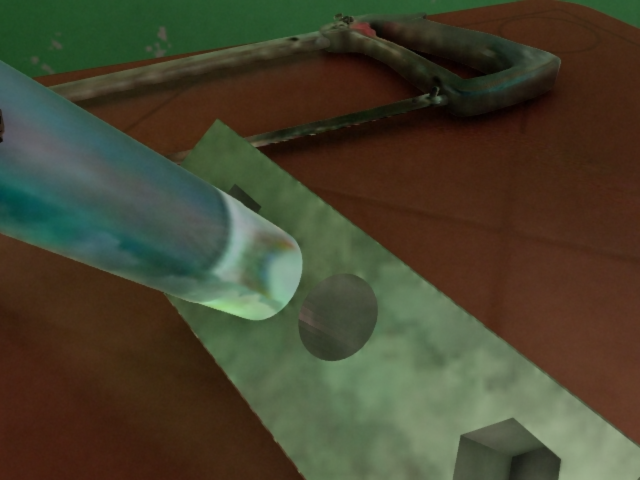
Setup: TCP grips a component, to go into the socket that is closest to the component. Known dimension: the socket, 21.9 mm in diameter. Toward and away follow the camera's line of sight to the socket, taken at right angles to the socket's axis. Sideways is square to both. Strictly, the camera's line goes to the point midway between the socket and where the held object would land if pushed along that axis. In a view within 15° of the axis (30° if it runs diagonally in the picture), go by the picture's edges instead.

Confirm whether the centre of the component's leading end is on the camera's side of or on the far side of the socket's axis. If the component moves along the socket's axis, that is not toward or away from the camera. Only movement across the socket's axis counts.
far side
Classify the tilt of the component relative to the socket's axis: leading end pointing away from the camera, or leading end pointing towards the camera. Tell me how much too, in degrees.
towards, 1°
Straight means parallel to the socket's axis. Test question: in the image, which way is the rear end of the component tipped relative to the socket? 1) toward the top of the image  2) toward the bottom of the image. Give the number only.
2
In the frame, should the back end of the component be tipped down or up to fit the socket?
up
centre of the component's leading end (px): (266, 275)
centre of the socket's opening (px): (336, 316)
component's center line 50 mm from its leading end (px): (53, 174)
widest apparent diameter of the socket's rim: 91 px
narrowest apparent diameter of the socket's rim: 75 px
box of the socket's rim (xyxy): [298, 273, 377, 360]
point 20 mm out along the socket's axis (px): (291, 289)
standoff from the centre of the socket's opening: 26.8 mm
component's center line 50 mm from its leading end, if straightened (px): (68, 157)
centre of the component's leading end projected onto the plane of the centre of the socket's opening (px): (329, 312)
